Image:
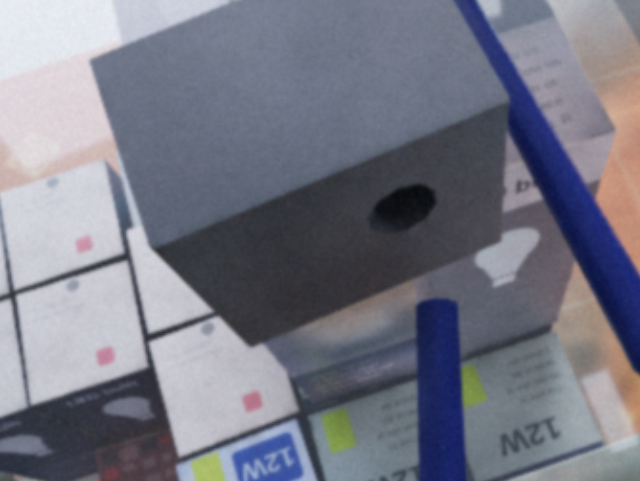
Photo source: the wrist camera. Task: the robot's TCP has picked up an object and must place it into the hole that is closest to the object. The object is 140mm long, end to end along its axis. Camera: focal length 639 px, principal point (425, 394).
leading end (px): (437, 306)
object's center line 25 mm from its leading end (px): (441, 439)
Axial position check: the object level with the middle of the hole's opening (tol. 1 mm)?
no
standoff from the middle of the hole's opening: 0.019 m
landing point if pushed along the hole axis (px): (398, 223)
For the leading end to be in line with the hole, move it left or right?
right
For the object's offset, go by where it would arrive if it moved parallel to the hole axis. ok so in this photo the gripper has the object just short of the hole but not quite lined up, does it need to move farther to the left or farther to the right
farther to the right
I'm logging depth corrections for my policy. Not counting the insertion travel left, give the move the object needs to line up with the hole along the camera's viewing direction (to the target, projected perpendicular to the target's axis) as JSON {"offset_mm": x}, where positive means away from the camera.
{"offset_mm": -3}
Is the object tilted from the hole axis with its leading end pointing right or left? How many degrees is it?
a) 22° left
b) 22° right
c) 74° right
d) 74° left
b
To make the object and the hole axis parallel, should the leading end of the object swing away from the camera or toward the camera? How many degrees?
away, 2°
